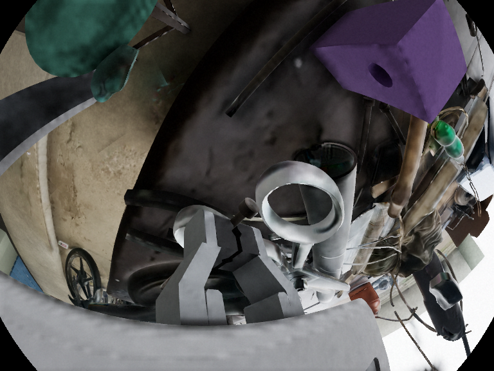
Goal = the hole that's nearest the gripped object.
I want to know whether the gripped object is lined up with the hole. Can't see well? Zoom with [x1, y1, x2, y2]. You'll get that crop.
[180, 0, 470, 290]
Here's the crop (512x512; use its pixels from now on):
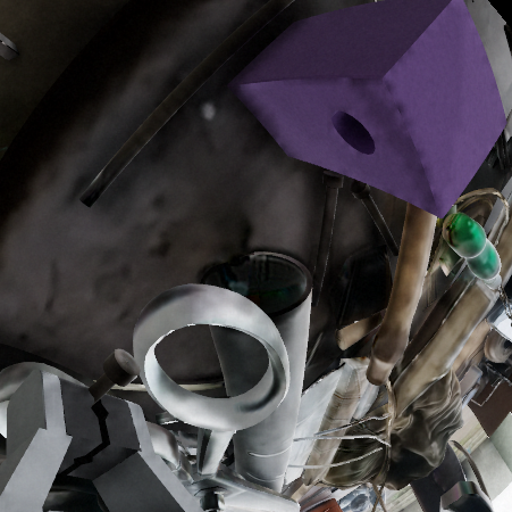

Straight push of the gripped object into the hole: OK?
Not yet. Shift the gripped object 2 mm further from the camera. Then push it straight in.

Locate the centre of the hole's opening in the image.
(352, 132)

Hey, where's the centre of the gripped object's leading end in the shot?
(127, 361)

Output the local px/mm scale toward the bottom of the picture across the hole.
4.9

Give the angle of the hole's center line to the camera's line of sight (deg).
62°

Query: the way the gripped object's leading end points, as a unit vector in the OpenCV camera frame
[0.63, -0.66, -0.41]

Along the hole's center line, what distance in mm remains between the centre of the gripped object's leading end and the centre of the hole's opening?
71 mm

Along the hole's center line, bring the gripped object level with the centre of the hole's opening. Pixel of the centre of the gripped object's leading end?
(354, 129)

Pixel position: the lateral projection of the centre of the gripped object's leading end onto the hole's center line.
(130, 360)

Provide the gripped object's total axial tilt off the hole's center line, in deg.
1°
